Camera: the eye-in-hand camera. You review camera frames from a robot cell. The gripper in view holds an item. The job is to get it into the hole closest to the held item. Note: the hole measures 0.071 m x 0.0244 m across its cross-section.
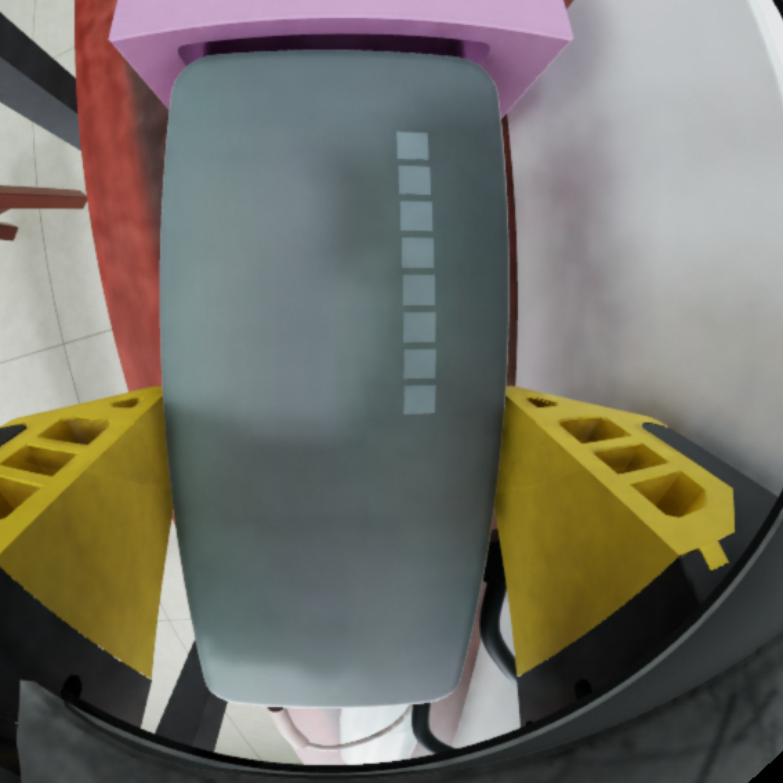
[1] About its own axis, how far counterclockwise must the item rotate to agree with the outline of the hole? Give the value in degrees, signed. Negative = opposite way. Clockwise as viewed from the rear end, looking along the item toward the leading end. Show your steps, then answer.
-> Across its leading end, its midline runs from [203, 75] to [465, 77]
Matched to the hole, that would run from [203, 76] to [466, 76]
So it's rolled about 1° clockwise
=> 1
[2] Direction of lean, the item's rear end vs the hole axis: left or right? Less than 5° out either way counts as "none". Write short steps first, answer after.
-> Leading end at [335, 70]
50 mm back along its center line: [334, 286]
If it were straight, that would be at [337, 286]
The difference has a component of 2.8 px left
At about 4.77 px/mm, that's 2.8 / 4.77 = 0.6 mm
Its rear end leans asin(0.6 / 50) = 1° that way, so its leading end points right
=> none
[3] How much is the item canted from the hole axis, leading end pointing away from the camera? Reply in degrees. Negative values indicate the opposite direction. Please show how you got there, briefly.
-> If it were straight, the item would be seen about 60° from end-on
It's seen about 62° from end-on
Its rear end leans 62 - 60 = 2° away from the camera, so its leading end points toward the camera
=> -2
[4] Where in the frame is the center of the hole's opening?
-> [334, 61]
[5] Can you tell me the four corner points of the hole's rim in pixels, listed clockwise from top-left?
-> [173, 45], [494, 43], [465, 89], [202, 92]
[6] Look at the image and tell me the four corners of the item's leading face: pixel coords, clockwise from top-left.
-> [190, 53], [480, 55], [453, 96], [214, 94]
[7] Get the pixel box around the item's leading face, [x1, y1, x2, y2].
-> [190, 53, 480, 96]
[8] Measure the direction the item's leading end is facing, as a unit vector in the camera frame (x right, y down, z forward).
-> [0.00, -1.00, -0.01]
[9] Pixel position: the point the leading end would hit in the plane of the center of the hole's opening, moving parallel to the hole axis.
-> [334, 58]
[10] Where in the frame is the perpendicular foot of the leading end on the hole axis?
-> [334, 73]
